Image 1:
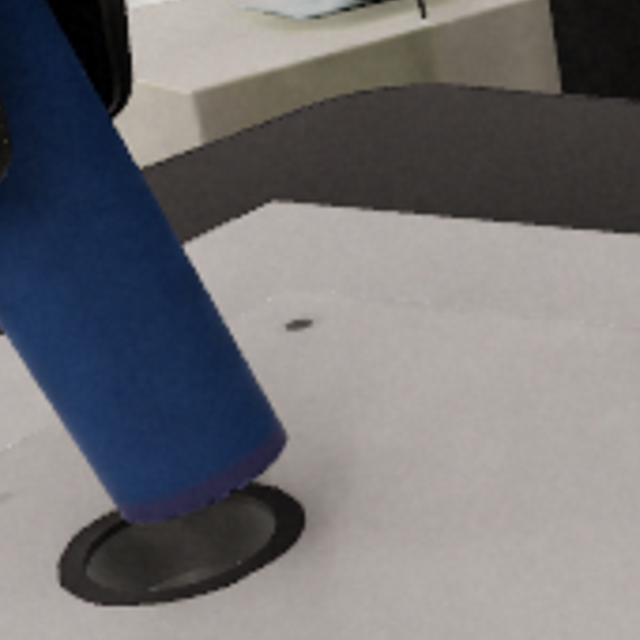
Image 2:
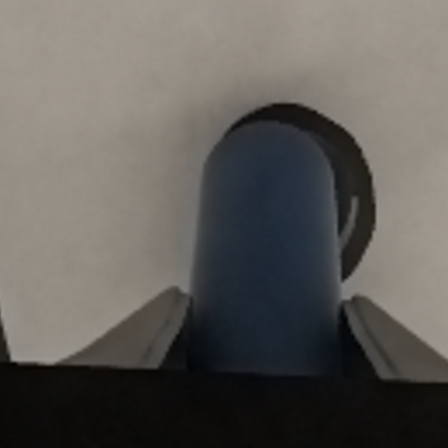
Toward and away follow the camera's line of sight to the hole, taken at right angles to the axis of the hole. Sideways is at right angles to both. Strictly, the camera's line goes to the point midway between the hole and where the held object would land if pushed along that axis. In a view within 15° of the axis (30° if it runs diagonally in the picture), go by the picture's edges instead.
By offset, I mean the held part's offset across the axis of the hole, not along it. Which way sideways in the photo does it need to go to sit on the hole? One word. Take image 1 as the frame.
left
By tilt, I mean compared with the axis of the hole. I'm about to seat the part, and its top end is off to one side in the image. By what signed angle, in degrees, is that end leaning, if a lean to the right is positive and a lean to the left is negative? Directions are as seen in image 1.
-12°
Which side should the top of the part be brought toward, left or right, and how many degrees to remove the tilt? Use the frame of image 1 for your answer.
Right, 12°
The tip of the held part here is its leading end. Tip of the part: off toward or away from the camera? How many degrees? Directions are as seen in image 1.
Toward, 8°
